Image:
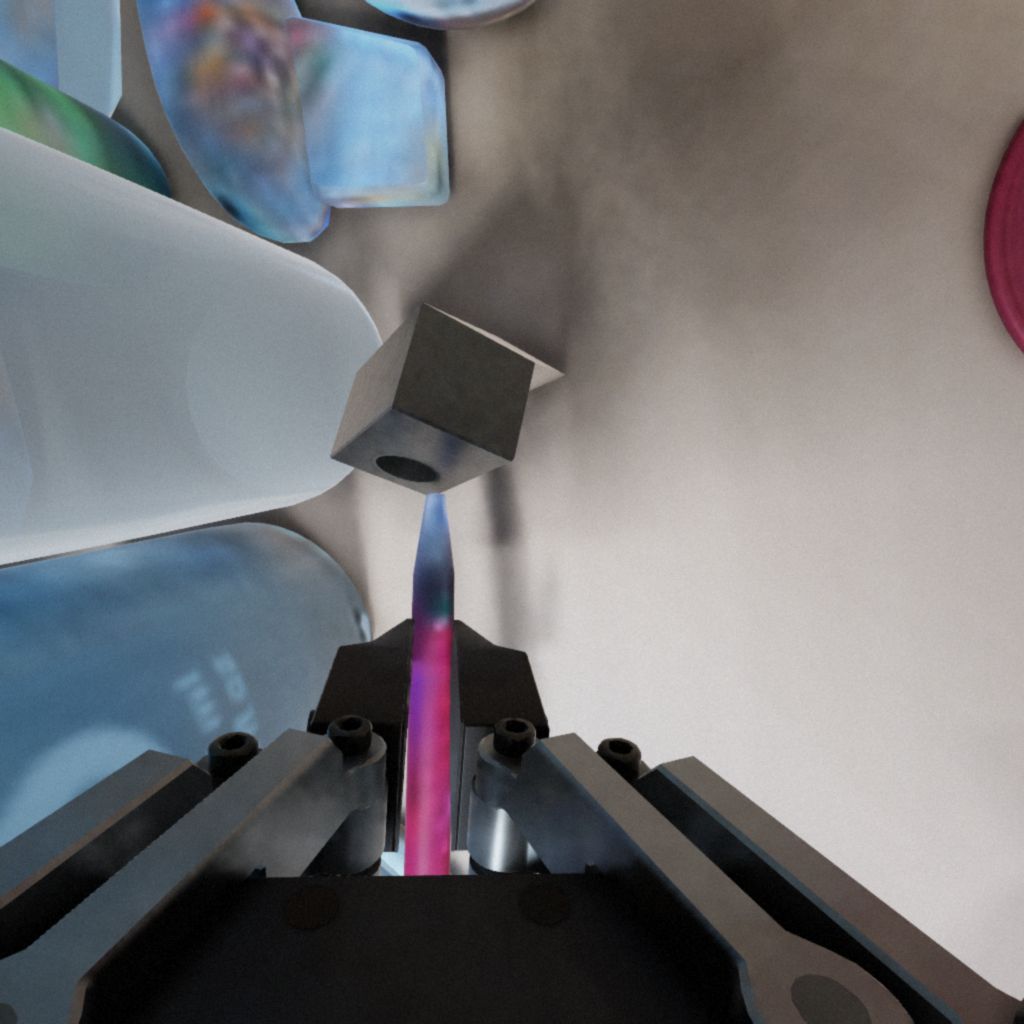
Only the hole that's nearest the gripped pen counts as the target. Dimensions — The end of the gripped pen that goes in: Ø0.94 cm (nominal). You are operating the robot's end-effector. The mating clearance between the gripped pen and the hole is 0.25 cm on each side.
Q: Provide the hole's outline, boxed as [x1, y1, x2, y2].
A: [375, 455, 437, 482]
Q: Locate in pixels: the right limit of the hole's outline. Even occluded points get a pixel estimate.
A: (437, 477)
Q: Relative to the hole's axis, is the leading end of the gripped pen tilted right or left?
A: Left
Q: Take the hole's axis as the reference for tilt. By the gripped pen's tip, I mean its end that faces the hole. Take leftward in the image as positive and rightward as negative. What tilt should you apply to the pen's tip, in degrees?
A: -13°
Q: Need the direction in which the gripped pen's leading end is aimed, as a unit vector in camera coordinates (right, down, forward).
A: [0.01, -0.99, 0.12]
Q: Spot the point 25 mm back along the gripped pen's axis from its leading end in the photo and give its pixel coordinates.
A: (433, 602)
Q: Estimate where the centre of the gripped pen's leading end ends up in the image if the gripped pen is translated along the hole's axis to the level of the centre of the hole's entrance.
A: (439, 479)
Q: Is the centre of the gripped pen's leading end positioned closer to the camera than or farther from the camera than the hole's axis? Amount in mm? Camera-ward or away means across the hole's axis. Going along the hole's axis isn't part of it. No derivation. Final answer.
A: 1 mm farther
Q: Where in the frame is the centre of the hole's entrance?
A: (406, 469)
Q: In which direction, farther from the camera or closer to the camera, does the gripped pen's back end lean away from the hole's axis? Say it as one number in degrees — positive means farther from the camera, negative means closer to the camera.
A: 9
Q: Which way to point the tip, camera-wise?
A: Away from the camera.
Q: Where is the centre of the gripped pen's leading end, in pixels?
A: (435, 494)
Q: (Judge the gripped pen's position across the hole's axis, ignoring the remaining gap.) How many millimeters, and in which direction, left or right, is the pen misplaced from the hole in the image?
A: 8 mm, right
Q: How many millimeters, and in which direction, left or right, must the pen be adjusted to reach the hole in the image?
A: 8 mm, left
